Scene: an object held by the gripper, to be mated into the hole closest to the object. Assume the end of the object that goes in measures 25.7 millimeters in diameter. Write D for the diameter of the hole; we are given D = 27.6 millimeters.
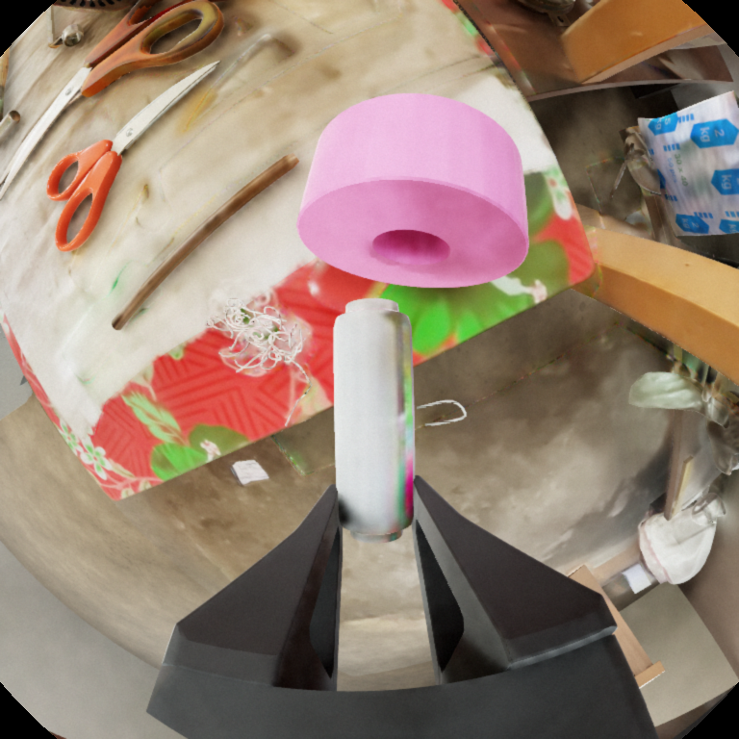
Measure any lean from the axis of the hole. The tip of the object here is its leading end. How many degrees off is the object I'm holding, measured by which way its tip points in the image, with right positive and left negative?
-8°
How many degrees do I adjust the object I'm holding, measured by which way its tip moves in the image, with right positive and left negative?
8°
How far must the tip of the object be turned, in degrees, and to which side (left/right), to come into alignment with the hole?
8 degrees, right
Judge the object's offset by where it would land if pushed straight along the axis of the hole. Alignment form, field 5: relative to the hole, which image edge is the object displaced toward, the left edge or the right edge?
Left edge
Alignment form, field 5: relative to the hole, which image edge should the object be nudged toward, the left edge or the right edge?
Right edge
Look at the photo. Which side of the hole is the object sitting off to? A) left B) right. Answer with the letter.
A
